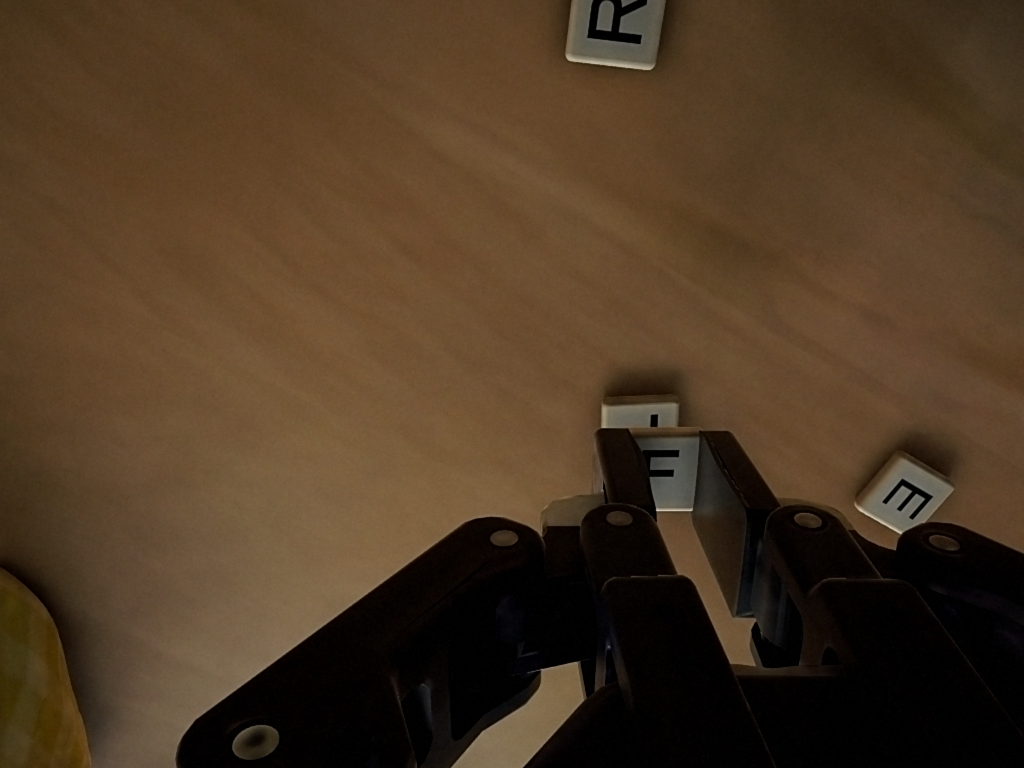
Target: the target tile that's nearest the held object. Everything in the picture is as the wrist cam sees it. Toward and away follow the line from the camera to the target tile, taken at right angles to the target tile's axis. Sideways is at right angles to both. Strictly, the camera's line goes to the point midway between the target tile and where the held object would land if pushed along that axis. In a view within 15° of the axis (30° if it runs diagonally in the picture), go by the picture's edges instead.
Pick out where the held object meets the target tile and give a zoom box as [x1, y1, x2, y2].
[520, 320, 750, 550]
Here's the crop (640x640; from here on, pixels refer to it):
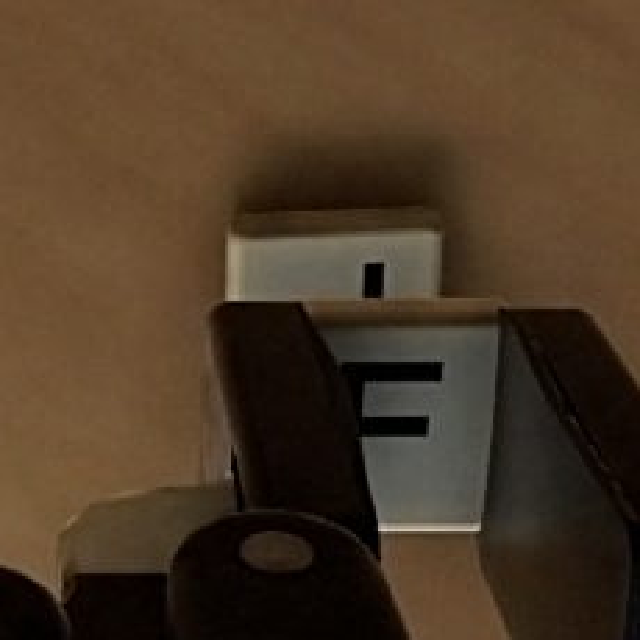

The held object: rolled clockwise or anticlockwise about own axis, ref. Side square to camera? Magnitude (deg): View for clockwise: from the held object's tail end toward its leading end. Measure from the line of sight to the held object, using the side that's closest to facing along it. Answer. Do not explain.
Clockwise, 22.3 degrees

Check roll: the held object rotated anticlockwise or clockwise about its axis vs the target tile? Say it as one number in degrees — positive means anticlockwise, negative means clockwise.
-1.4

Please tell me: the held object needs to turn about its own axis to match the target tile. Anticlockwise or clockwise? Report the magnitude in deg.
Anticlockwise, 1.4 degrees

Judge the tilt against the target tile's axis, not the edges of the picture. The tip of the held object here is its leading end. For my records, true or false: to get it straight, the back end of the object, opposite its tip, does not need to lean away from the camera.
False

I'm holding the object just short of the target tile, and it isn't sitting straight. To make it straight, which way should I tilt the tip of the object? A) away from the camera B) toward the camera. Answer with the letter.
B

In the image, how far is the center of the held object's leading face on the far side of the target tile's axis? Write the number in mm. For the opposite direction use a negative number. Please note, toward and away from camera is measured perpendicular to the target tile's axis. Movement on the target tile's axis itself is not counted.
-4.4

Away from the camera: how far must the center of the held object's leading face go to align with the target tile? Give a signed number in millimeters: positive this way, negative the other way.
4.4
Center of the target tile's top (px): (336, 322)
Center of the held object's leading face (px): (380, 404)
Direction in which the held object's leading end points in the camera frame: [0.00, -0.35, 0.94]
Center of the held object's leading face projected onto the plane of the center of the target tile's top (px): (323, 279)
